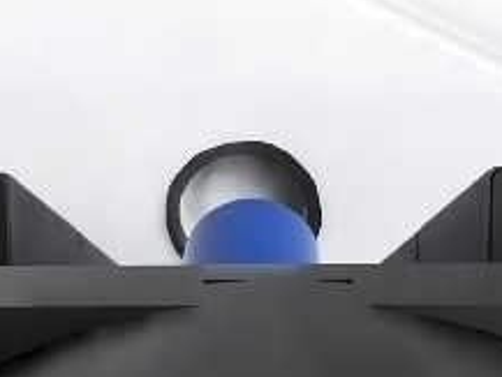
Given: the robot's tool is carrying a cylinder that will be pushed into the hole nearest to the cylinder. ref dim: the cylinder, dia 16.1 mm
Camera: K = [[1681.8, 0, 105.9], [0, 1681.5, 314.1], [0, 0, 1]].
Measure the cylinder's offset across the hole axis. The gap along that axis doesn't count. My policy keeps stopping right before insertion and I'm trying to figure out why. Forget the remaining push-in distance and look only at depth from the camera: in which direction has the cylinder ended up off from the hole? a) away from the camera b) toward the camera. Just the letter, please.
b
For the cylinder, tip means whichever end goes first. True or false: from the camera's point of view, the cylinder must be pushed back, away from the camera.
True
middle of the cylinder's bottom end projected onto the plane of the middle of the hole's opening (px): (255, 177)
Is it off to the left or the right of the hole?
right
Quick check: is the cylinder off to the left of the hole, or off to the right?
It's off to the right.
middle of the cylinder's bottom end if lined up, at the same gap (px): (237, 299)
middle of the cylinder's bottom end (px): (251, 259)
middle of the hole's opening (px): (242, 213)
